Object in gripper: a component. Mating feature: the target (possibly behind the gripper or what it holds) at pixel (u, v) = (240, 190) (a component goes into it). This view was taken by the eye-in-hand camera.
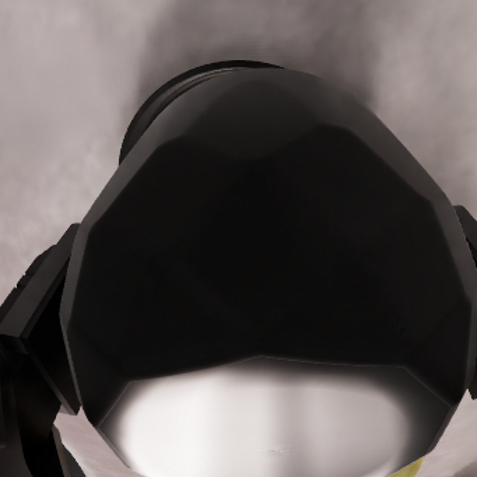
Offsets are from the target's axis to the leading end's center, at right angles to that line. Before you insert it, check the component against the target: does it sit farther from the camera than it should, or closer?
Closer
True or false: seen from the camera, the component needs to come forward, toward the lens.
False
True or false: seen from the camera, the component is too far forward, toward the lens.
True
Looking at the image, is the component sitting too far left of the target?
No
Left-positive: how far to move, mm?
8.2 mm
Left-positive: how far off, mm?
-8.2 mm
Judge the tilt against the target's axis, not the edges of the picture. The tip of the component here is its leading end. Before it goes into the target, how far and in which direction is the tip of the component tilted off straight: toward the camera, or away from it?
2° toward the camera
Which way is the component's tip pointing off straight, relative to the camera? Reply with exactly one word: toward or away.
toward
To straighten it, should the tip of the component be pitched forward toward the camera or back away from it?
The tip should be pitched back away from the camera.
